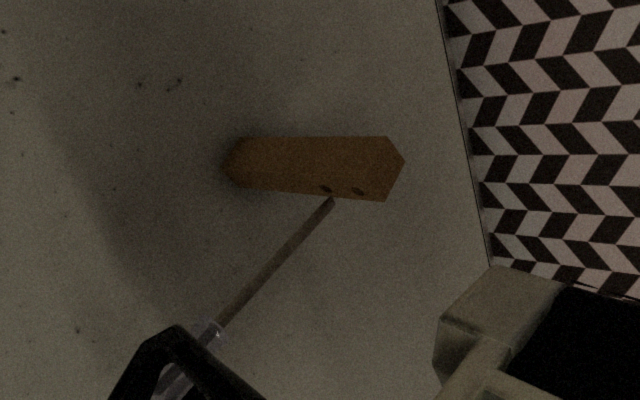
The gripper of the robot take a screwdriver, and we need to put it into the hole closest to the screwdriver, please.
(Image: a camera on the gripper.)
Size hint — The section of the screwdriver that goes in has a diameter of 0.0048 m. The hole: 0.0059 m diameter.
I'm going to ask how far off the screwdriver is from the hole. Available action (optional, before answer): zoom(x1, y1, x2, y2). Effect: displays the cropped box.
zoom(250, 140, 380, 270)
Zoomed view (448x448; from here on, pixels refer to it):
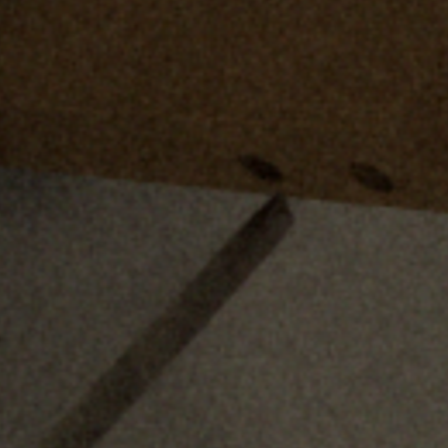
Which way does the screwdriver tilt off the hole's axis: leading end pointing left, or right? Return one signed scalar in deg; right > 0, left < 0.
12
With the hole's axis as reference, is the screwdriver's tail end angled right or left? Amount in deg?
left, 12°
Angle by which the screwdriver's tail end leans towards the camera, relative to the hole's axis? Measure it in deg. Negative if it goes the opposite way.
11
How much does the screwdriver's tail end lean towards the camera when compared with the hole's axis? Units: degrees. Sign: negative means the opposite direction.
11
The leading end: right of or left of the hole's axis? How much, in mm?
right, 5.1 mm
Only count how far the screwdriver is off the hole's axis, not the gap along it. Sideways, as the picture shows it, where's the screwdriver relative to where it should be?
Too far right
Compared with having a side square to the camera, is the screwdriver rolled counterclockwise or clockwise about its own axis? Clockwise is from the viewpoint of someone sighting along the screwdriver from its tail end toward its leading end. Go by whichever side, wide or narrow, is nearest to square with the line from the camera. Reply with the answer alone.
clockwise
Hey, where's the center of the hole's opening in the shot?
(260, 167)
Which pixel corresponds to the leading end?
(286, 206)
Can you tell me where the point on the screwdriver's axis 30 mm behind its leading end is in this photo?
(132, 373)
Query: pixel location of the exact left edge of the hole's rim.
(239, 156)
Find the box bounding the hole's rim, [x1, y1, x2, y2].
[239, 153, 281, 181]
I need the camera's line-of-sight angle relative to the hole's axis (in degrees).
67°
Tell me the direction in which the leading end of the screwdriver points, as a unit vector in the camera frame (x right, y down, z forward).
[0.59, -0.62, 0.52]
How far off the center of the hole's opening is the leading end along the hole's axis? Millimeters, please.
3.3 mm
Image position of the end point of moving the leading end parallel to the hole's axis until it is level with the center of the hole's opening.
(299, 183)
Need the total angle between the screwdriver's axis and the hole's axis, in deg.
16°
